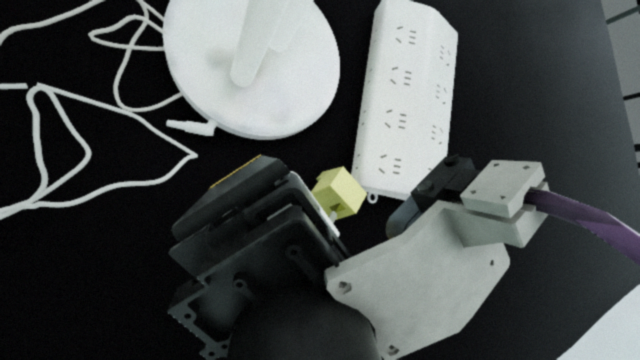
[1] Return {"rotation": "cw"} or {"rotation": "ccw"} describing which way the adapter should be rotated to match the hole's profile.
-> {"rotation": "ccw"}

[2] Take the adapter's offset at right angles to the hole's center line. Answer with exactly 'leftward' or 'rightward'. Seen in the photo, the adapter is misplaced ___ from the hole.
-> leftward

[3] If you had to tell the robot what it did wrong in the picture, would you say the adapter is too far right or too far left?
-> I'd say it's too far left.
